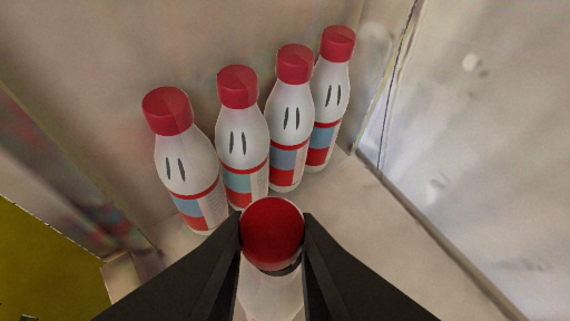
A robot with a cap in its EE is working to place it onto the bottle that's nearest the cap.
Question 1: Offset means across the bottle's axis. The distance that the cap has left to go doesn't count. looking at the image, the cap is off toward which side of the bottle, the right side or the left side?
the left side
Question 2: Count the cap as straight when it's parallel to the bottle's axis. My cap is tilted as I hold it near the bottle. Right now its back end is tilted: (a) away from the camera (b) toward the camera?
b
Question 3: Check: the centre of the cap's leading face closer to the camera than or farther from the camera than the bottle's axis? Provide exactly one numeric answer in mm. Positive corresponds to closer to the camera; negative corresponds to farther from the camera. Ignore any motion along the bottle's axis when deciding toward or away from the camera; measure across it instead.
-3.6
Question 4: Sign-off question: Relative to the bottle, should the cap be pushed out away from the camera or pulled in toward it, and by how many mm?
In toward the camera, 3.6 mm
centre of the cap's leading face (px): [271, 237]
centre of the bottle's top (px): [277, 248]
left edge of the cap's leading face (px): [239, 234]
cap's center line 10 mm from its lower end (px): [271, 230]
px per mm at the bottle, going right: 2.6
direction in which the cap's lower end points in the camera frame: [-0.05, 0.49, 0.87]
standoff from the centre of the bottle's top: 1.6 mm
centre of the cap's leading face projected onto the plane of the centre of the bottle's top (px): [271, 238]
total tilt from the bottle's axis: 5°
